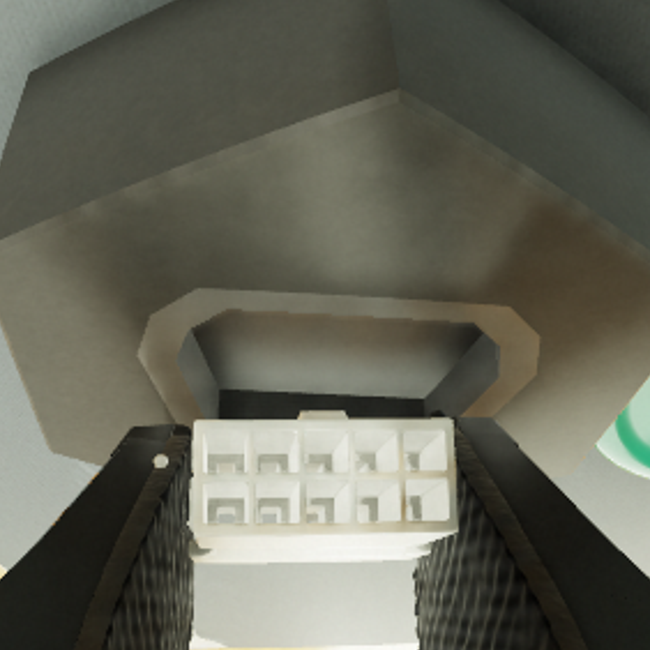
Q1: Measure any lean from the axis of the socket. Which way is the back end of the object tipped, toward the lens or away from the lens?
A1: Away from the lens
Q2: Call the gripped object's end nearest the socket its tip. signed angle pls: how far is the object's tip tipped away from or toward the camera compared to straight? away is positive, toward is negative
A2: -15°
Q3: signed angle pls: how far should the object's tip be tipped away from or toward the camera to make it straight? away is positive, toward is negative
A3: +15°
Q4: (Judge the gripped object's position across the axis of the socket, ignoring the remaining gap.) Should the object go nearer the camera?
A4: No
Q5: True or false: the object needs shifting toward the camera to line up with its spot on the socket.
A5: False
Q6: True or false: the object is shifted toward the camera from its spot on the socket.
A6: True
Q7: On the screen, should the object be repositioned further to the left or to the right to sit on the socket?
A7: It should be repositioned further to the right.
